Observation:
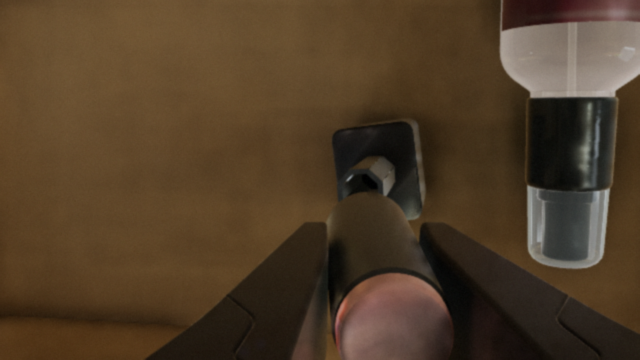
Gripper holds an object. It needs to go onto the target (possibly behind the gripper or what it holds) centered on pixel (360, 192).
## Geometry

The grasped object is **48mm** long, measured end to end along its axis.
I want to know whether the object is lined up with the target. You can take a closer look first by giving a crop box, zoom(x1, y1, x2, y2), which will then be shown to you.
zoom(230, 130, 460, 360)
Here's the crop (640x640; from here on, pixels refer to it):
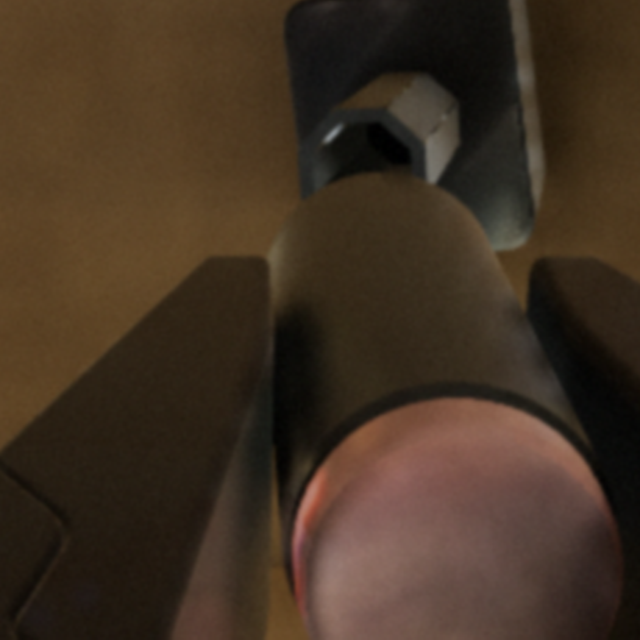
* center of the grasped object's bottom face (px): (379, 286)
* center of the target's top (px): (362, 172)
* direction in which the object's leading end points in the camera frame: [-0.01, -0.21, 0.98]

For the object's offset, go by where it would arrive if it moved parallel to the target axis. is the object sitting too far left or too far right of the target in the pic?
too far right

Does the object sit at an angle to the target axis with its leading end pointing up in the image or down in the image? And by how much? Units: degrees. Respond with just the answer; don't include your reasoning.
up, 4.8°

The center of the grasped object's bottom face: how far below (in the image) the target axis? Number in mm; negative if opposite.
3.1
